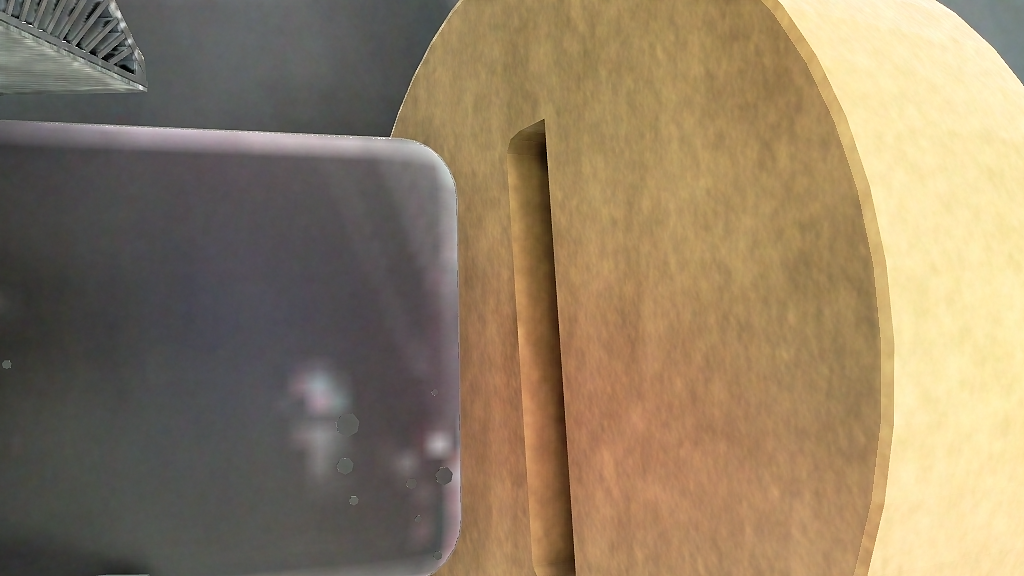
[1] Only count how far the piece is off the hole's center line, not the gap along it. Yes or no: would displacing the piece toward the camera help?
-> Yes
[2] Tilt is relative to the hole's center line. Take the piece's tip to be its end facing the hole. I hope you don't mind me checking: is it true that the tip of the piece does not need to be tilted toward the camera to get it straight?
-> Yes
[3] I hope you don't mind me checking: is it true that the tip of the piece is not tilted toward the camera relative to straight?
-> No
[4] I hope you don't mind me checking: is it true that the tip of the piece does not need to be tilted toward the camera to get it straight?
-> Yes
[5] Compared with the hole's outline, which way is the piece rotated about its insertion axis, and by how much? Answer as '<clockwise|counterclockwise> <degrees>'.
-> clockwise 6
